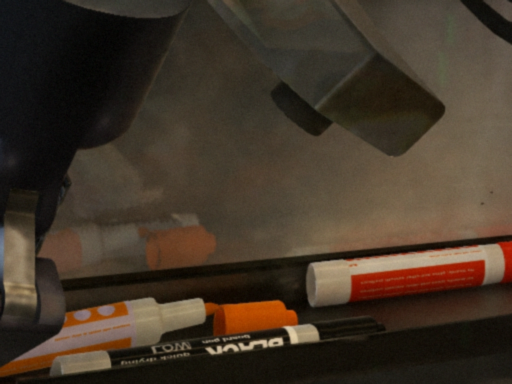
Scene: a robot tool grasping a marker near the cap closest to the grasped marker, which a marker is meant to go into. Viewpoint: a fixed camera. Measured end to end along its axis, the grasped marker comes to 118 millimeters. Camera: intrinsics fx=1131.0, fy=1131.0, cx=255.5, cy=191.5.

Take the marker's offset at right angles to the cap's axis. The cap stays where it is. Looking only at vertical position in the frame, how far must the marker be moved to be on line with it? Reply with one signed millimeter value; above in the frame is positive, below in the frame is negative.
-8 mm
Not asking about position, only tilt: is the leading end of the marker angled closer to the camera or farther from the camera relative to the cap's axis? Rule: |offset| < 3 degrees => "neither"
neither
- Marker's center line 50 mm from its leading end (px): (86,325)
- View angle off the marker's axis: 74 degrees
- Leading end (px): (218,307)
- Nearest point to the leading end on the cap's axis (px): (215,328)
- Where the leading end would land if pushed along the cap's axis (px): (223,307)
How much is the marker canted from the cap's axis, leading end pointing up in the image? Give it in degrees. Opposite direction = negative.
6
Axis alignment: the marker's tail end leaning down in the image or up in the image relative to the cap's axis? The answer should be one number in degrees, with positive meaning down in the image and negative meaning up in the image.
6
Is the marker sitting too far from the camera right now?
No
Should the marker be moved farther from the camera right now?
Yes
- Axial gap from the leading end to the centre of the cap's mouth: 2 mm
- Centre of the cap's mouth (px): (219,328)
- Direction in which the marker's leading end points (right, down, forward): [0.94, -0.10, 0.32]
